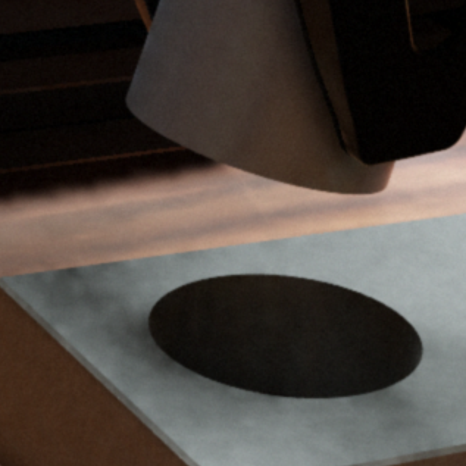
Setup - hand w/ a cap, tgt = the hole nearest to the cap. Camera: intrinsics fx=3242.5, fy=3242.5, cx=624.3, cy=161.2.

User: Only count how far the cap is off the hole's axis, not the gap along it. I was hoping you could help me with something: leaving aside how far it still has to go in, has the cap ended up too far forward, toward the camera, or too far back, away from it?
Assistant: back
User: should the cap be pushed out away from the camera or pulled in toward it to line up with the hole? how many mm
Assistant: pulled in toward the camera, 2.7 mm
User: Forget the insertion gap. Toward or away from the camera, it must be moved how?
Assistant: Toward the camera
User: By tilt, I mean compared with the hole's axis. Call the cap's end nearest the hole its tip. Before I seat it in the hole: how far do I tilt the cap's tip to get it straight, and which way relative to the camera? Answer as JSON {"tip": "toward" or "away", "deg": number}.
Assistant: {"tip": "away", "deg": 9}
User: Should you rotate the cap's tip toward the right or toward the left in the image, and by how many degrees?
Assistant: Toward the right, 11°
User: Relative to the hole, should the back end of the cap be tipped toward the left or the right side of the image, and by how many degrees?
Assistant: Toward the left side, 11 degrees
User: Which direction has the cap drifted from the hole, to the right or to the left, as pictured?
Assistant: It has drifted to the left.
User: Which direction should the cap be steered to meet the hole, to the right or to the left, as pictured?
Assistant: It should be steered to the right.
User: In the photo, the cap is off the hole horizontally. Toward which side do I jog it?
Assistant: The right side
